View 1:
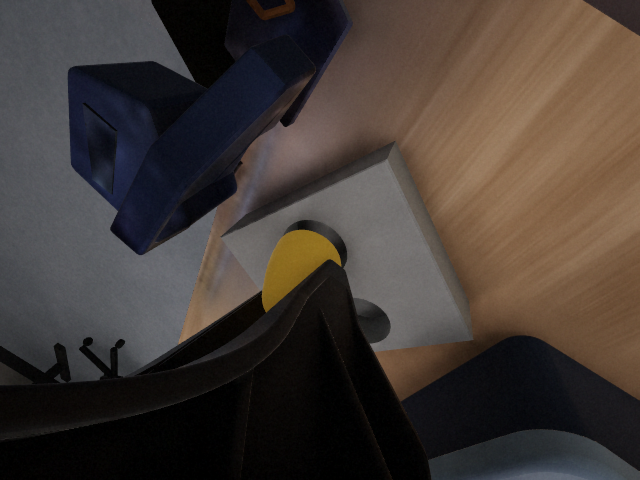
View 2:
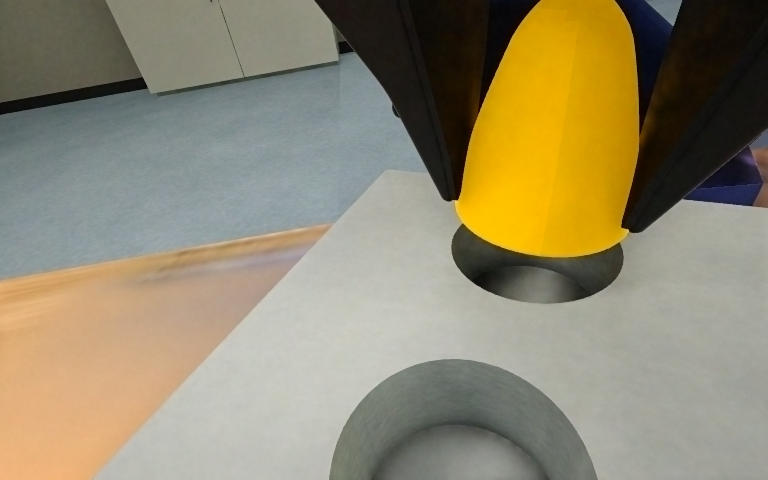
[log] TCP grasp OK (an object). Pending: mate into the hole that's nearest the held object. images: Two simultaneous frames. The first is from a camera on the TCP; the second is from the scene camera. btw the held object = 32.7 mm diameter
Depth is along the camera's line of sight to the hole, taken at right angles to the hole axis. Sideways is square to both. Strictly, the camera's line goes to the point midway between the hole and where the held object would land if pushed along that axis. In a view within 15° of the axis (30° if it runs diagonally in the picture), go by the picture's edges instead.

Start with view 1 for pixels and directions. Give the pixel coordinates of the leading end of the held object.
(307, 260)

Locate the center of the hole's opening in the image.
(313, 250)

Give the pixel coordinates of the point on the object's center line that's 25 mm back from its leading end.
(287, 291)

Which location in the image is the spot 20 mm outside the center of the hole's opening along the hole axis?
(298, 274)

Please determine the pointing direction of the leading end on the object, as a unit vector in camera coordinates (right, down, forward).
[0.29, -0.45, 0.84]

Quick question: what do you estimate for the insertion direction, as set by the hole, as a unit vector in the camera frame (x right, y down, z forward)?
[0.31, -0.51, 0.80]

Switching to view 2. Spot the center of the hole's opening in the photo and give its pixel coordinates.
(532, 245)

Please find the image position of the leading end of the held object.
(537, 208)

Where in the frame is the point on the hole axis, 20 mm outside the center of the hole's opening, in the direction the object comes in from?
(540, 160)

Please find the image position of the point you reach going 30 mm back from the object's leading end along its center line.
(567, 45)

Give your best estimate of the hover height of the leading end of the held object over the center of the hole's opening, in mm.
9.2 mm

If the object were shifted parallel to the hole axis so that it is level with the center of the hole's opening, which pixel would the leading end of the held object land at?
(534, 244)

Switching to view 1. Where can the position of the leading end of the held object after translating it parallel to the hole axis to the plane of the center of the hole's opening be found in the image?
(314, 249)

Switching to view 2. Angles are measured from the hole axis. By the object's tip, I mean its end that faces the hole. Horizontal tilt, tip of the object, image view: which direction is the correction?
Right

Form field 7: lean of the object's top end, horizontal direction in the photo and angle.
Right, 4°

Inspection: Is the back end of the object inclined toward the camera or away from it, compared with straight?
The back end is inclined 3° away from the camera.

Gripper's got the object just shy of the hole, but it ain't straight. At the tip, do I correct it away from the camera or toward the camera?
Away
